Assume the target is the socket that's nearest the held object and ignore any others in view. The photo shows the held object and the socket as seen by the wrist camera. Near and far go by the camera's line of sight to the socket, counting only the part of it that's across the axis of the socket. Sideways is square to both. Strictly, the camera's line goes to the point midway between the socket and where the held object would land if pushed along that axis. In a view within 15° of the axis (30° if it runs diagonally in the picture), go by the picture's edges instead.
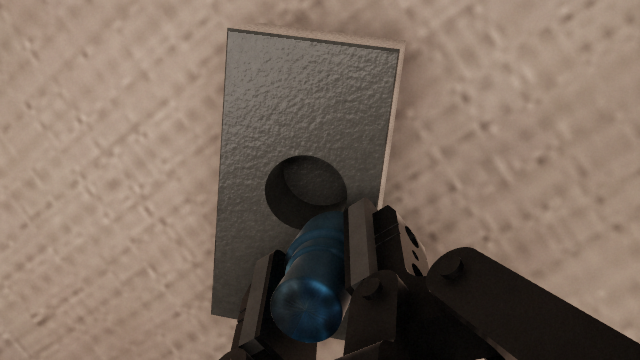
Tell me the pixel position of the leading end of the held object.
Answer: [339, 247]
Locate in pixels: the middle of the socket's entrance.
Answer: [305, 193]
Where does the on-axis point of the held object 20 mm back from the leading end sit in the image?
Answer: [326, 274]
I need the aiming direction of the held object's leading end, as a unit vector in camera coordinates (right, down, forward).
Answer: [0.19, -0.26, 0.95]
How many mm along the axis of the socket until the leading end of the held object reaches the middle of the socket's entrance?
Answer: 11.5 mm
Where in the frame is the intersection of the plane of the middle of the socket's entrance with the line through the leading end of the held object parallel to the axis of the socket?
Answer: [344, 233]
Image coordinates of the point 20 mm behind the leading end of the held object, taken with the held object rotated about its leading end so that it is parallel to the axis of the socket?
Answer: [327, 276]
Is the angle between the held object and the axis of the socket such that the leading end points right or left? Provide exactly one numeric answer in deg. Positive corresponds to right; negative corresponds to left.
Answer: 1
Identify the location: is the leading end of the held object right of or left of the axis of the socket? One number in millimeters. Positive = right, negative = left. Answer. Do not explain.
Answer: 16.8
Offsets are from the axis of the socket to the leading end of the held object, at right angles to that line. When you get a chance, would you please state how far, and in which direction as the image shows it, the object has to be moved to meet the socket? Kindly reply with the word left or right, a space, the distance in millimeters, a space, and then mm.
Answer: left 16.8 mm
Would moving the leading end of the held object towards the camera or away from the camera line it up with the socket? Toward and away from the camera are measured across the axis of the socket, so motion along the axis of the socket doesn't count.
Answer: Towards
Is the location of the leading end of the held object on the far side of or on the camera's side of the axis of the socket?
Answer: Far side
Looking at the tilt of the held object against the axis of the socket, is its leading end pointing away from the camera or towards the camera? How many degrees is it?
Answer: 1° away
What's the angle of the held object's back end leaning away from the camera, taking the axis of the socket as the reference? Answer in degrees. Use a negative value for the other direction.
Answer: -1
